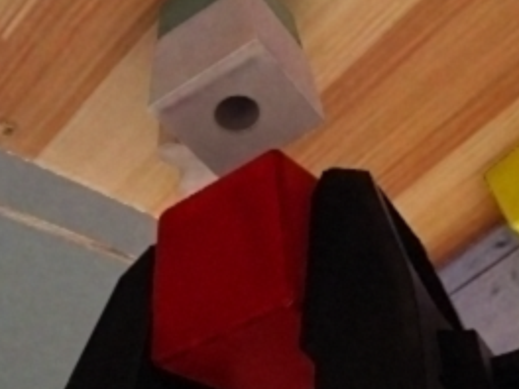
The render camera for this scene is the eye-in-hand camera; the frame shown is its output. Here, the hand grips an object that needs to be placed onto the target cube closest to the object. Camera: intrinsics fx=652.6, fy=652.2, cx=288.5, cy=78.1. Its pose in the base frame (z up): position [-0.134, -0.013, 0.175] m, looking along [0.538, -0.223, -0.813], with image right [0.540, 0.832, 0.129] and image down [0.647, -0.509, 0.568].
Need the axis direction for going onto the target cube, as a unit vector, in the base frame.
[0.00, 0.00, -1.00]
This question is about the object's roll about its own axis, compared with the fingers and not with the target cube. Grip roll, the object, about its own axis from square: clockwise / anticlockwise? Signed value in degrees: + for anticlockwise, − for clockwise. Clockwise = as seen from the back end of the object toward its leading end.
6
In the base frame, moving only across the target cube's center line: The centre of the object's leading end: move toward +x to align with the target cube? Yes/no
No
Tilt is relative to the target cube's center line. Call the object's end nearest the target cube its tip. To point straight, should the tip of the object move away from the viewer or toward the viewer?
away
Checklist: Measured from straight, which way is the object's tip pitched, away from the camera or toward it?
The tip is pitched 9° toward the camera.
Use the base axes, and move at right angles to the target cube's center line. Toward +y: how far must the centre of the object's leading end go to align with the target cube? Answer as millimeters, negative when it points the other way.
-2
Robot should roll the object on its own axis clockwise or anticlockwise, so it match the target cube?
clockwise
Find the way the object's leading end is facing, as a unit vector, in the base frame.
[-0.11, 0.12, -0.99]
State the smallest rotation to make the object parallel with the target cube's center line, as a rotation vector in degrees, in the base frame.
[-7, -6, 0]
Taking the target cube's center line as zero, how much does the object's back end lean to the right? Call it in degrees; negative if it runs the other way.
-3
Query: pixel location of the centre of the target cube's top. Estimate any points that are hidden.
(239, 117)
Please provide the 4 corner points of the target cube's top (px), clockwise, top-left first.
(143, 110), (257, 37), (329, 123), (223, 185)
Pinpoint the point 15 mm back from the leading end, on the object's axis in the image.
(272, 284)
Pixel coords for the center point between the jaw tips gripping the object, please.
(270, 241)
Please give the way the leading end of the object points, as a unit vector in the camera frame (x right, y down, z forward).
[-0.09, -0.69, 0.72]
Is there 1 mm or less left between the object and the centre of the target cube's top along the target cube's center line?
No
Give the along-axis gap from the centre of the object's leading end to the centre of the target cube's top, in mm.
29
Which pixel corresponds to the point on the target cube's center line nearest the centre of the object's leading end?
(249, 211)
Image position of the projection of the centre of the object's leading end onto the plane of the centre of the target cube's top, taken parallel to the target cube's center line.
(254, 118)
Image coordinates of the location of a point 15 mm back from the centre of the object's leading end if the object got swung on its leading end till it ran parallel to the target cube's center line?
(276, 276)
